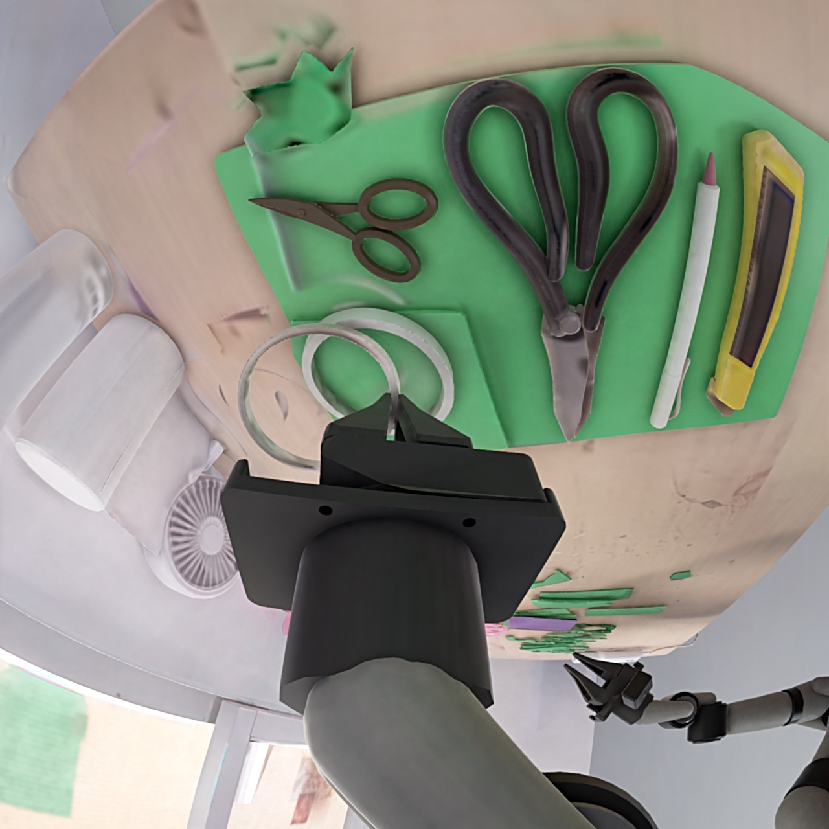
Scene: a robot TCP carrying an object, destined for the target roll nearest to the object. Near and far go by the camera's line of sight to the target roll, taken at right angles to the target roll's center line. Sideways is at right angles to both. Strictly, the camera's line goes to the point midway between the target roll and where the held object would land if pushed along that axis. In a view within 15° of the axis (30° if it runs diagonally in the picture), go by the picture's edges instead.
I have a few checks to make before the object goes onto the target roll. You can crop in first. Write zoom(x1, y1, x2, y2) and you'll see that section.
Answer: zoom(140, 180, 520, 560)
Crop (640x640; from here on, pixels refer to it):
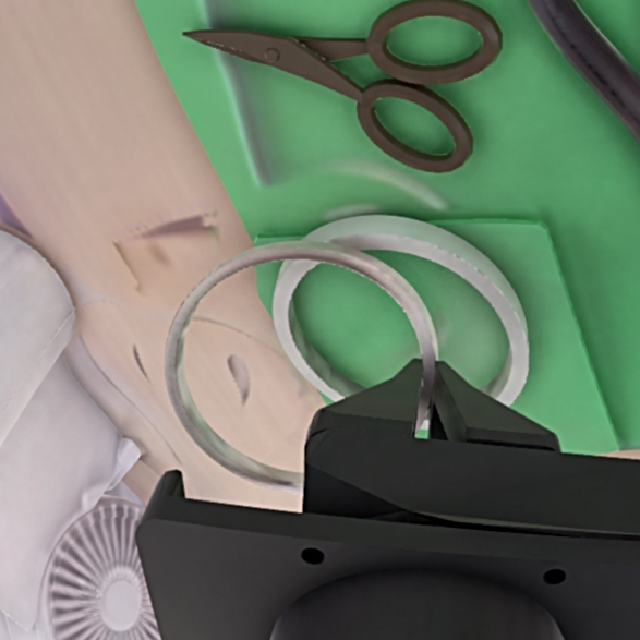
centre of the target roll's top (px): (398, 345)
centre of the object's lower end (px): (300, 365)
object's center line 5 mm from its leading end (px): (297, 372)
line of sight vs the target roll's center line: 47.3°
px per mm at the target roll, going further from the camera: 2.1
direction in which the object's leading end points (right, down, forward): [-0.02, -0.42, 0.91]
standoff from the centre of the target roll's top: 18 mm
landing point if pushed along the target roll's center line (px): (319, 325)
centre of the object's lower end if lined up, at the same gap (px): (383, 386)
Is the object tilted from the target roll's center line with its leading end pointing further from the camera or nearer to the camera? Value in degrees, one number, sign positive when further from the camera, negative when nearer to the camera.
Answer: 26.5
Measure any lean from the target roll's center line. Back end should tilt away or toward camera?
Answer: away
